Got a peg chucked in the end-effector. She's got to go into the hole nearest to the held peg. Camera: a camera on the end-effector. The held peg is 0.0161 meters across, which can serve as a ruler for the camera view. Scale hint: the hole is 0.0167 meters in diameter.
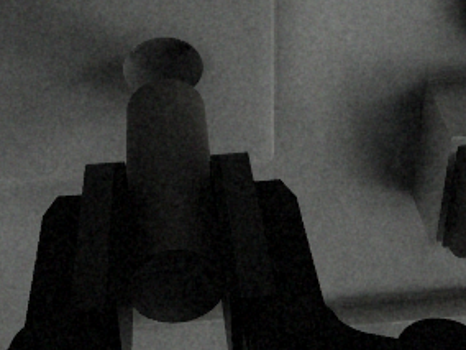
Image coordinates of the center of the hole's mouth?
(163, 69)
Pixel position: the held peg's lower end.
(165, 110)
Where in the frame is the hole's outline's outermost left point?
(123, 71)
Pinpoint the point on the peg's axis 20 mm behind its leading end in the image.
(169, 172)
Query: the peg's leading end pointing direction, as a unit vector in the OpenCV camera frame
[-0.05, -0.49, 0.87]
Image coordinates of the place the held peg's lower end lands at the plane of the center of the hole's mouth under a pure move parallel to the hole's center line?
(163, 75)
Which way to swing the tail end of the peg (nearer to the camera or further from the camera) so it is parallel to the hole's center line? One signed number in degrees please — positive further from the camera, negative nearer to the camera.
+6
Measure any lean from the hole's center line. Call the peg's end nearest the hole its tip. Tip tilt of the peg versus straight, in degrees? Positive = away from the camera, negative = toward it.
+6°
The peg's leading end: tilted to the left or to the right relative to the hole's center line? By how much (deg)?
0°
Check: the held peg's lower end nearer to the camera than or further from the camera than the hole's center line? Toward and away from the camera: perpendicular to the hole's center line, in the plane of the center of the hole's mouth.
Further
